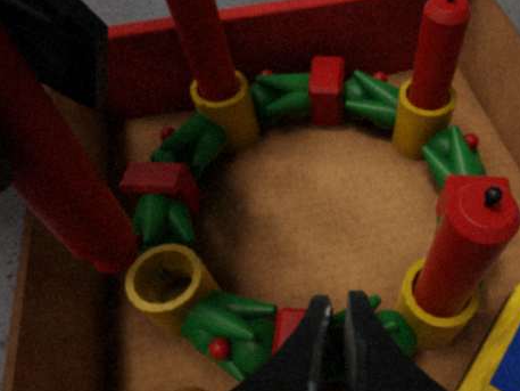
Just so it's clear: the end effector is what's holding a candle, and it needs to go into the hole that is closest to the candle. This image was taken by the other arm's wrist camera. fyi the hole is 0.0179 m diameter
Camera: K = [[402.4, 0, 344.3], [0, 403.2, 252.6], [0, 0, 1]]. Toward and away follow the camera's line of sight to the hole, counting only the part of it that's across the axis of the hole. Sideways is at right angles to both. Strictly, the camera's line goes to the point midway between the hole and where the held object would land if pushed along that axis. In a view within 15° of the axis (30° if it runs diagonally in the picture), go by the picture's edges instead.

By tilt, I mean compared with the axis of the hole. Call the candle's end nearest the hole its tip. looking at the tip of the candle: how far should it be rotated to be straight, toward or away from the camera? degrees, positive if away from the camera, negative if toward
+3°

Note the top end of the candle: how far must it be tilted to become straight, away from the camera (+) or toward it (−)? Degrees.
-3°

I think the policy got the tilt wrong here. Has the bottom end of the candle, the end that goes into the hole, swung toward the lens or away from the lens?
toward

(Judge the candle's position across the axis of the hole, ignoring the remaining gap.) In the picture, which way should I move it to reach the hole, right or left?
right

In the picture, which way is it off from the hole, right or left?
left

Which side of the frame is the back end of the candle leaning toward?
Right
